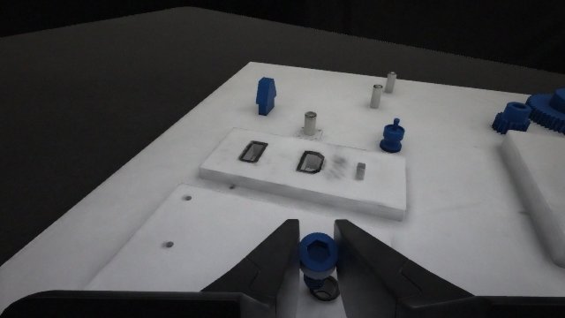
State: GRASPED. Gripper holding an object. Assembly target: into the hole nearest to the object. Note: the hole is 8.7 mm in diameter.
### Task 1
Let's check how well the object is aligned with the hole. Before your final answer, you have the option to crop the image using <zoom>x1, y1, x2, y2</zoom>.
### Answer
<zoom>260, 208, 370, 318</zoom>
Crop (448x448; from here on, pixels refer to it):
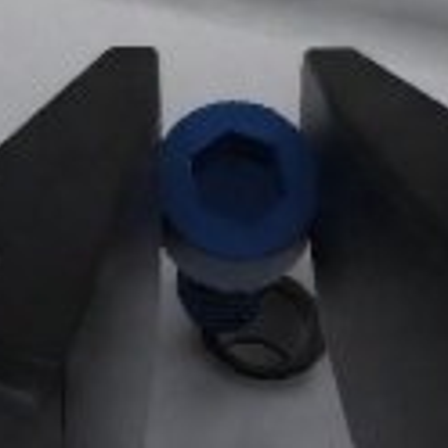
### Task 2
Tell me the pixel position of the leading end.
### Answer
[220, 288]
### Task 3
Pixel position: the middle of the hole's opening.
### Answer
[261, 323]
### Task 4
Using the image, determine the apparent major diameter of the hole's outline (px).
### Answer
96 px
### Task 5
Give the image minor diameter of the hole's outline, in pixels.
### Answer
80 px
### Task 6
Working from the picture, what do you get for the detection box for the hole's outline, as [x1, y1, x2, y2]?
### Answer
[215, 283, 307, 365]
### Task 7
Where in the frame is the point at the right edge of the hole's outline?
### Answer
[308, 332]
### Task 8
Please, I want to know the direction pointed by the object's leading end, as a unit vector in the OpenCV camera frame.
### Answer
[0.03, 0.60, 0.80]
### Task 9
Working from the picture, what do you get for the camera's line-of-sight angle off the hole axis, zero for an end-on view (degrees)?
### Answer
35°
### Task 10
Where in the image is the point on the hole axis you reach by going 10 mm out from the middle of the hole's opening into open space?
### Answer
[271, 257]
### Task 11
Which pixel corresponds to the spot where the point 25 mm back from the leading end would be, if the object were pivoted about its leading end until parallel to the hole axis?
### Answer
[243, 101]
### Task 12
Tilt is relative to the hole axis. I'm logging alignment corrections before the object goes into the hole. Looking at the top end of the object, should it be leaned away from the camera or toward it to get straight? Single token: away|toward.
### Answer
away
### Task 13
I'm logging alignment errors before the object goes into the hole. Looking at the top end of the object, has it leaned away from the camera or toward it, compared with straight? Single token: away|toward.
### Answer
toward
